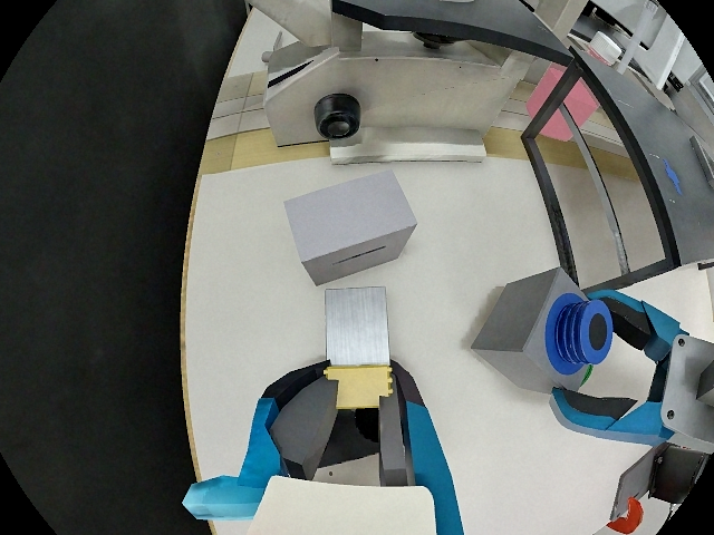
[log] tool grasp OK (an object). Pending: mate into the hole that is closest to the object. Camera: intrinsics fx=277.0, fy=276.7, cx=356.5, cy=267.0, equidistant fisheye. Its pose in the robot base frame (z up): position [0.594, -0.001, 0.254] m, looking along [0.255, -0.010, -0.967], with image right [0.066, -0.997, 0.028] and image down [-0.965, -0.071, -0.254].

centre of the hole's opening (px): (358, 255)
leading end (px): (355, 287)
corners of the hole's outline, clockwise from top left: (328, 264), (386, 245), (386, 247), (329, 266)
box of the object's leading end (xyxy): [326, 285, 384, 290]
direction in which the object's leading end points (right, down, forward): [-0.04, -0.94, 0.35]
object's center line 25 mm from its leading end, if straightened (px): (367, 320)
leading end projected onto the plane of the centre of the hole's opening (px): (344, 259)

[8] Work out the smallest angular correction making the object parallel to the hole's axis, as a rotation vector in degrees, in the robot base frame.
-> [2, -5, 18]

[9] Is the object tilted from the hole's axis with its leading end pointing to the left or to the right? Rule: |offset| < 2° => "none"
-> right

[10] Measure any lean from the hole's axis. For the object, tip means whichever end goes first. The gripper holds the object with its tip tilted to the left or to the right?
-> The tip is tilted to the right.

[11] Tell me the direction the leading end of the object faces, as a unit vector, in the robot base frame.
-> [0.99, 0.10, -0.10]

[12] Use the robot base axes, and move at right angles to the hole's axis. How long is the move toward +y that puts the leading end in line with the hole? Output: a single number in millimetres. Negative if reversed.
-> -9.6

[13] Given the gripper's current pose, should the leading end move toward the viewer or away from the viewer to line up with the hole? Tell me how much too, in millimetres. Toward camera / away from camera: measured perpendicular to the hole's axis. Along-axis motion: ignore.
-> Can't tell exactly from this view: probably between 0.0 mm and 13.0 mm away. I'd look again from closer, or from another side.

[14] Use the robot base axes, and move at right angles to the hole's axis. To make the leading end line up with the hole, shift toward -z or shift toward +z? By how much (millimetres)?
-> Can't tell exactly from this view: somewhere between 9.0 mm -z and 4.0 mm +z. I'd look again from closer, or from another side.

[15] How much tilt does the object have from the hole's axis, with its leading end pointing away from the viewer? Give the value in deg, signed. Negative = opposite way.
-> 8

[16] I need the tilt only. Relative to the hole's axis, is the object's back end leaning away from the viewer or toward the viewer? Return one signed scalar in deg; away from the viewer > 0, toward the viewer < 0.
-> -8
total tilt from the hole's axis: 19°
